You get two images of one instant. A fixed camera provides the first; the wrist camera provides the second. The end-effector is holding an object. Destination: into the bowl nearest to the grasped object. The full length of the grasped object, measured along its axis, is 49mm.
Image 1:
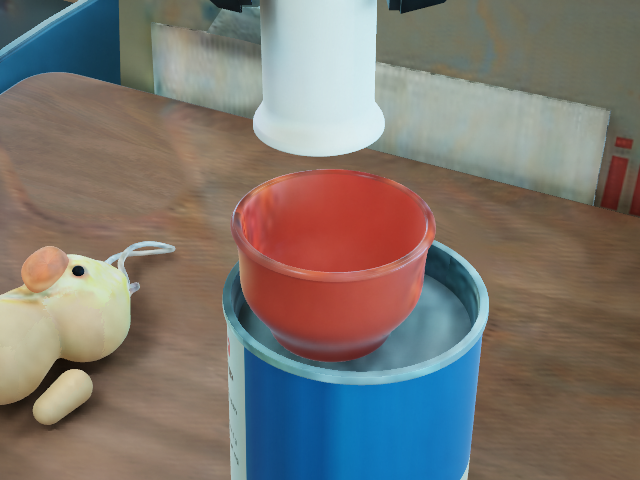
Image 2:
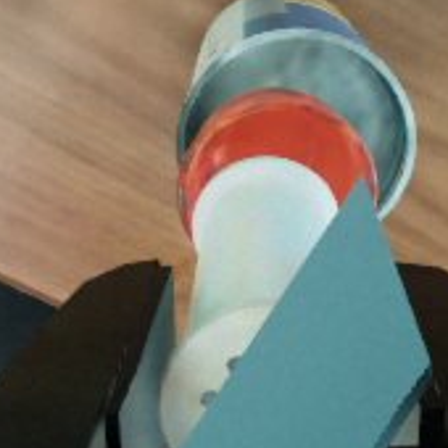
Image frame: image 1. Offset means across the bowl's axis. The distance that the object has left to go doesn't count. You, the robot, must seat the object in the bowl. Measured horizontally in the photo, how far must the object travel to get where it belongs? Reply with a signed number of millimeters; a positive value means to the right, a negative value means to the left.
+3.7 mm
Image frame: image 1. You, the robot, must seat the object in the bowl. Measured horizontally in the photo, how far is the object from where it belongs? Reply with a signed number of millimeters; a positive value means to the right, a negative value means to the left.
-3.7 mm
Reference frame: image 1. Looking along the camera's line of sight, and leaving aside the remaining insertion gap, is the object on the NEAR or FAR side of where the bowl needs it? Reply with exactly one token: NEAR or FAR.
FAR
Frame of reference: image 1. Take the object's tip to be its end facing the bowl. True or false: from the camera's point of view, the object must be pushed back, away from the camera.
False
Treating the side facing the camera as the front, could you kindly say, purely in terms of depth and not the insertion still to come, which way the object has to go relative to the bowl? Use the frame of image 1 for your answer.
Toward the front
